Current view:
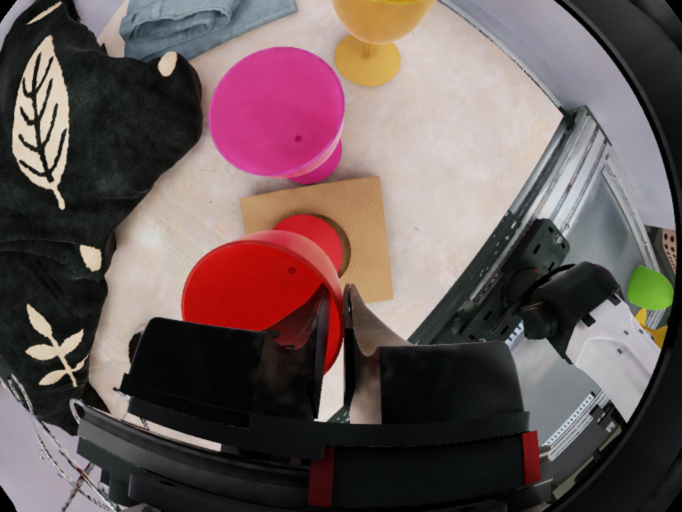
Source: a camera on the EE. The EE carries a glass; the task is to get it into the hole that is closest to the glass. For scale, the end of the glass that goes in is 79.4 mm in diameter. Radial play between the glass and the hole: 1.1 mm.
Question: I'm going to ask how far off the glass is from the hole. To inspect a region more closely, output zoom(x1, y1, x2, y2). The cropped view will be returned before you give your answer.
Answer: zoom(210, 180, 380, 350)
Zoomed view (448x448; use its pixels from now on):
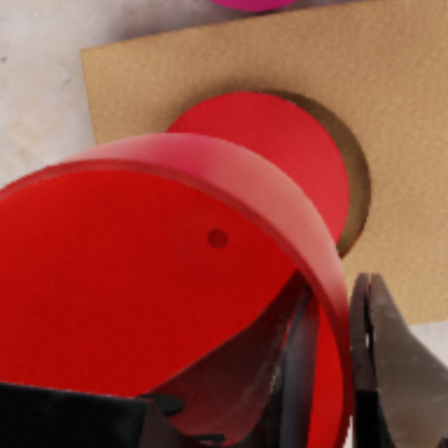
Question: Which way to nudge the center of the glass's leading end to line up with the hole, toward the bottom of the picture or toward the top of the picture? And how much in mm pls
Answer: Down, 1.3 mm
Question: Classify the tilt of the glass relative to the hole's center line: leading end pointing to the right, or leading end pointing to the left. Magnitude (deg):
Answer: Right, 1°
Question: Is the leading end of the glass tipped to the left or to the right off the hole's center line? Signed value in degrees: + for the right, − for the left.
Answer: +1
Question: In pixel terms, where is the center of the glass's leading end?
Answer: (246,194)
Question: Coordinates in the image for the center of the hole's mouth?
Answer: (269,191)
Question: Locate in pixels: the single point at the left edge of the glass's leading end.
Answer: (147,194)
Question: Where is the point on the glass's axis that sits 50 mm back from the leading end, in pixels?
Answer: (225,226)
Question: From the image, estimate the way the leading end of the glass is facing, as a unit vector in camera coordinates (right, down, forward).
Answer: [0.01, -0.22, 0.98]
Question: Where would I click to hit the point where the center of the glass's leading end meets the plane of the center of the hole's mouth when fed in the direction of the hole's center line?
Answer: (250,188)
